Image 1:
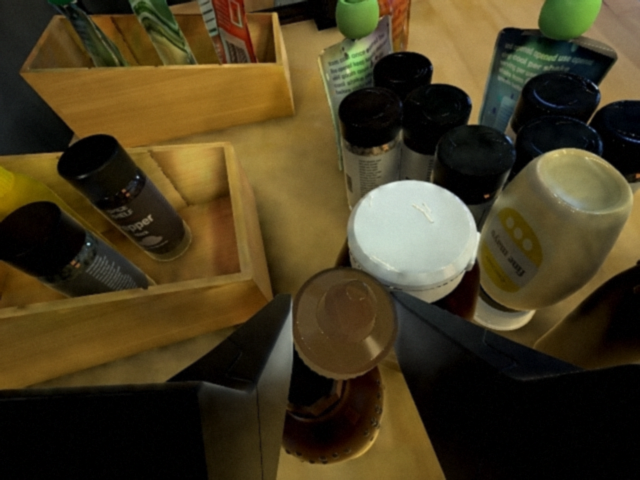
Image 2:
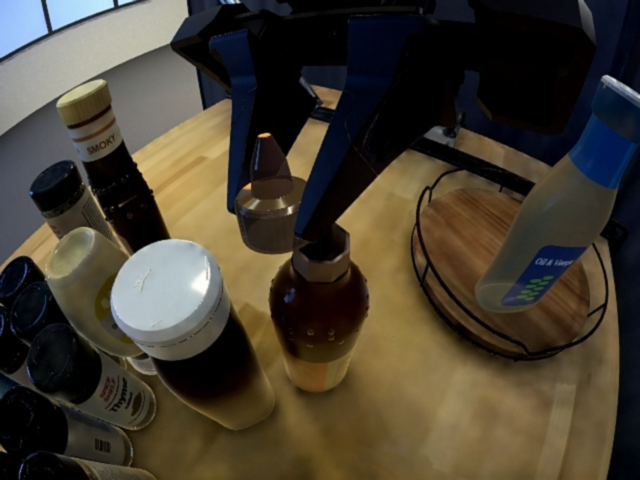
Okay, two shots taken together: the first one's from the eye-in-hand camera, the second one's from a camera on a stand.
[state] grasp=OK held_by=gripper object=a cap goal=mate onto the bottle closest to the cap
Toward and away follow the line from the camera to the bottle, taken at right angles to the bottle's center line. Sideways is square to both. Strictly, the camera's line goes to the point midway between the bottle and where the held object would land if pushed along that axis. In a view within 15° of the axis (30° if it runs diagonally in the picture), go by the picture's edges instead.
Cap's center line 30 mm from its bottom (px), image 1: [351, 301]
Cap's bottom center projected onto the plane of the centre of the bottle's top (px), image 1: [341, 335]
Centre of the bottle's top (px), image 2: [321, 240]
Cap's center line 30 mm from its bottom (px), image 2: [268, 159]
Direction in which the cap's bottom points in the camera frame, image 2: [0.07, 0.79, 0.61]
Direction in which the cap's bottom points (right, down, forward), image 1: [-0.05, 0.44, 0.90]
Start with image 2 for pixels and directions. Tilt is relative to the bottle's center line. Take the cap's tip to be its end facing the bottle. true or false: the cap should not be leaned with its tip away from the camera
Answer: false
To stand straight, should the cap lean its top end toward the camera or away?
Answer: toward
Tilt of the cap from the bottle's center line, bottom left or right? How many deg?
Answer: Right, 5°
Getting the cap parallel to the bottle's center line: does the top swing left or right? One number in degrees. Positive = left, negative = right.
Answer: -5
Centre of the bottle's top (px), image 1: [303, 369]
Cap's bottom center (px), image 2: [279, 230]
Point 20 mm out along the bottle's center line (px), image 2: [323, 204]
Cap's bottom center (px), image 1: [339, 328]
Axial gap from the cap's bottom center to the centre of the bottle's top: 7.3 mm
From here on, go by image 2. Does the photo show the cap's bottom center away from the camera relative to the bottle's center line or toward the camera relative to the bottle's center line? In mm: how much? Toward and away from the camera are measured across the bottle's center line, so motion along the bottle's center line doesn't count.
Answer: Toward, 0.2 mm
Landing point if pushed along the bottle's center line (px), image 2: [281, 242]
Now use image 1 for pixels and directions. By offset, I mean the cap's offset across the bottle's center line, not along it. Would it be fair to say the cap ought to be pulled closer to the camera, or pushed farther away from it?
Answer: pulled
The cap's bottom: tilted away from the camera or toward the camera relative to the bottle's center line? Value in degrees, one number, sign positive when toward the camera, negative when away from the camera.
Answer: -10
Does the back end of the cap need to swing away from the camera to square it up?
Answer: Yes
